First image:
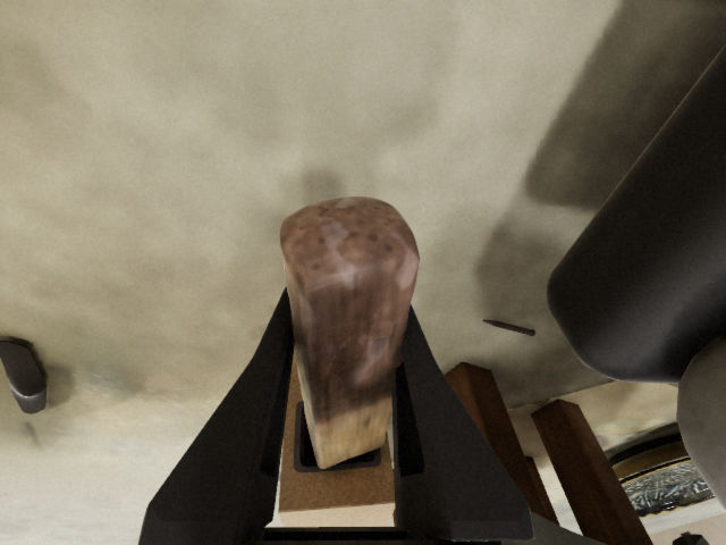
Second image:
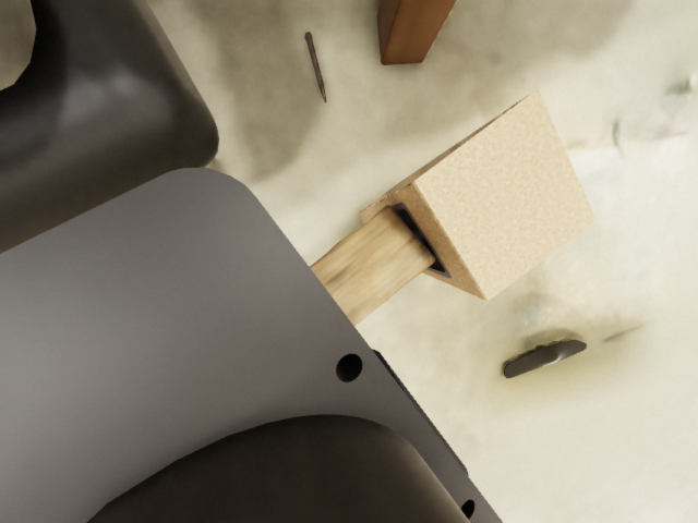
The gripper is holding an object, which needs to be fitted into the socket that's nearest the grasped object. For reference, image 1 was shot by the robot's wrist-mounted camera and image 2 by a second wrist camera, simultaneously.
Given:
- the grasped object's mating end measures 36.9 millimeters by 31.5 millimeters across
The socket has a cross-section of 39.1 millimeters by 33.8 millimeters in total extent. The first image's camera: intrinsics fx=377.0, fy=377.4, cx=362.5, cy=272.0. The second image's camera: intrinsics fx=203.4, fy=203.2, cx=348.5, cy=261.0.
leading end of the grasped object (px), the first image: (343, 430)
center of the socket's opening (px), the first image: (336, 432)
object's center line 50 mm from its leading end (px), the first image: (344, 387)
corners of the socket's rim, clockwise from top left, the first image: (301, 404), (369, 400), (375, 461), (299, 467)
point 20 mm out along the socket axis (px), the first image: (337, 414)
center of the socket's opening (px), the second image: (412, 240)
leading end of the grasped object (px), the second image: (405, 237)
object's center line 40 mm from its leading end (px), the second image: (348, 282)
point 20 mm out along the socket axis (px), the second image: (383, 262)
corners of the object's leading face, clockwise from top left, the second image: (389, 201), (439, 259), (418, 264), (381, 220)
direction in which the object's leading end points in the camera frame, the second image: [0.78, -0.62, 0.05]
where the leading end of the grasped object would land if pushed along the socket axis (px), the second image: (408, 234)
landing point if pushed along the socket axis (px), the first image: (343, 431)
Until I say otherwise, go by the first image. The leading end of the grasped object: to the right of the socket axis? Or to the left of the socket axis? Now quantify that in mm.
right, 3.9 mm
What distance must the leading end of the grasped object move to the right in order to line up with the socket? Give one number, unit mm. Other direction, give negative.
-3.9
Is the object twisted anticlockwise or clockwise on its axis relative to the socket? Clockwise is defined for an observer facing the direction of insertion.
anticlockwise
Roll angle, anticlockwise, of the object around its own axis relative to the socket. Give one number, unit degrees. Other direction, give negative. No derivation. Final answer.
15
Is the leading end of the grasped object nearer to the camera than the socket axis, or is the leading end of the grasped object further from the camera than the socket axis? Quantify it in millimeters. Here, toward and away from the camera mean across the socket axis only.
further, 0.1 mm
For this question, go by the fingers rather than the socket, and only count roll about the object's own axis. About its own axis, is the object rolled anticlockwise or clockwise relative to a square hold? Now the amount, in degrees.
anticlockwise, 19 deg
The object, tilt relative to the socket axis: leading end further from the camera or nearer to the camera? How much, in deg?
further, 3 deg
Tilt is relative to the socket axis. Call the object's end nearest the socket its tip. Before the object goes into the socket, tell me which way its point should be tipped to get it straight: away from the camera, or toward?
Toward
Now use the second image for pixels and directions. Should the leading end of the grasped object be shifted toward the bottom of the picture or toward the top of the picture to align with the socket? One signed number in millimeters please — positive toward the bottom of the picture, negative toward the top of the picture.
3.6
